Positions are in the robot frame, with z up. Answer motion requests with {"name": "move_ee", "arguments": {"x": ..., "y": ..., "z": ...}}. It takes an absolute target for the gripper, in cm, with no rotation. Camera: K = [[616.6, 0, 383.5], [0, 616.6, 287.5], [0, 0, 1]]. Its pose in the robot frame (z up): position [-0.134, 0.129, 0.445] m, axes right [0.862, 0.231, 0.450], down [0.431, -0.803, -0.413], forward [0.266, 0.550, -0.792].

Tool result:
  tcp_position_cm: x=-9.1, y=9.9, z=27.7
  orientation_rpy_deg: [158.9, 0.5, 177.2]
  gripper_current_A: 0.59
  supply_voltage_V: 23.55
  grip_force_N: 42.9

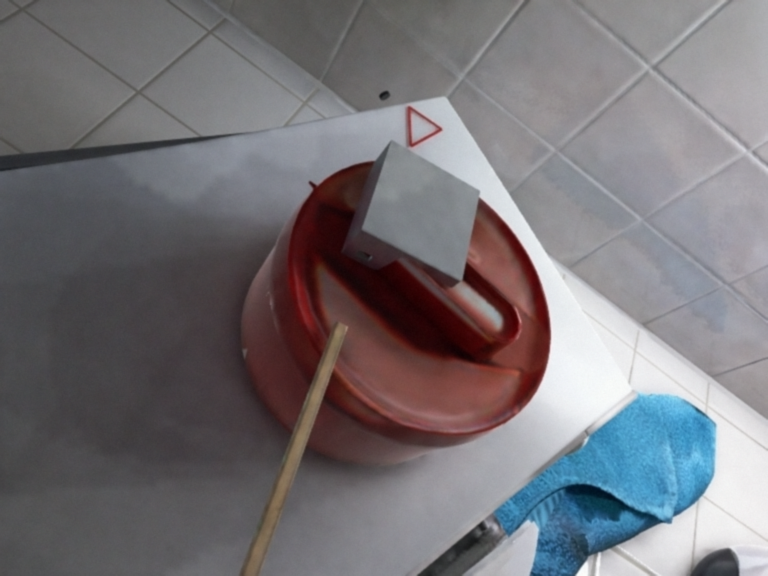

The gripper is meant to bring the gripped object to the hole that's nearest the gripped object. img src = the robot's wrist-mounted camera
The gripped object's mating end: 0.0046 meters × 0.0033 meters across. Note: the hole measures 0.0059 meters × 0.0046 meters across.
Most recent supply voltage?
23.55 V
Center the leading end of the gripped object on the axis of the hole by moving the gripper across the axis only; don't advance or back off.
{"name": "move_ee", "arguments": {"x": -9.0, "y": 9.9, "z": 27.5}}
